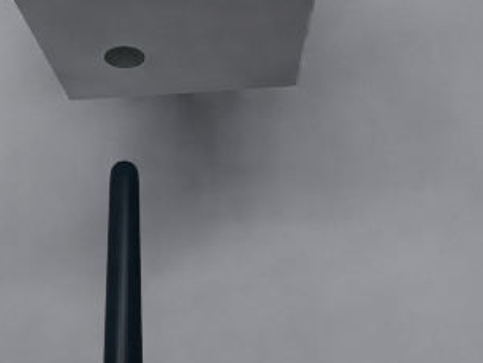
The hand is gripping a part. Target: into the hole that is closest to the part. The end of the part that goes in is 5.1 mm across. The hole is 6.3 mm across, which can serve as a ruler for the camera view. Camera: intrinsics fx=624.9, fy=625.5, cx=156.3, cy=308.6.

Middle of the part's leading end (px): (124, 162)
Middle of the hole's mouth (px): (124, 57)
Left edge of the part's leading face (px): (110, 162)
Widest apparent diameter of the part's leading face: 27 px
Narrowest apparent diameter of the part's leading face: 11 px
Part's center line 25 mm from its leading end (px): (123, 322)
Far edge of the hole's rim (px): (124, 68)
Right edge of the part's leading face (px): (138, 162)
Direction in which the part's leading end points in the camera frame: [0.00, -0.98, 0.18]
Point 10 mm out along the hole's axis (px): (124, 119)
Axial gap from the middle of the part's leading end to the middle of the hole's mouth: 15.8 mm
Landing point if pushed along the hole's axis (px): (124, 66)
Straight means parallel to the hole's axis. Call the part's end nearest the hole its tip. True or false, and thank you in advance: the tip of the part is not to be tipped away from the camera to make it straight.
True
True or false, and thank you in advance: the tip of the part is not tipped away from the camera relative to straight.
False
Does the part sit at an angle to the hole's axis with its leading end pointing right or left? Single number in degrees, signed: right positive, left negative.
0
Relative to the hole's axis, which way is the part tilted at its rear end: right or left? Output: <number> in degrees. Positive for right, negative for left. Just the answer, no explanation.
0
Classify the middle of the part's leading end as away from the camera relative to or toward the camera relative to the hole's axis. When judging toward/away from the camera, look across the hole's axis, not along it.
Away
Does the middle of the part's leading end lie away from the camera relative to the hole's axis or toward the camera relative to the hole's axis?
Away
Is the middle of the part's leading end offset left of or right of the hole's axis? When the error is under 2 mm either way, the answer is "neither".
neither
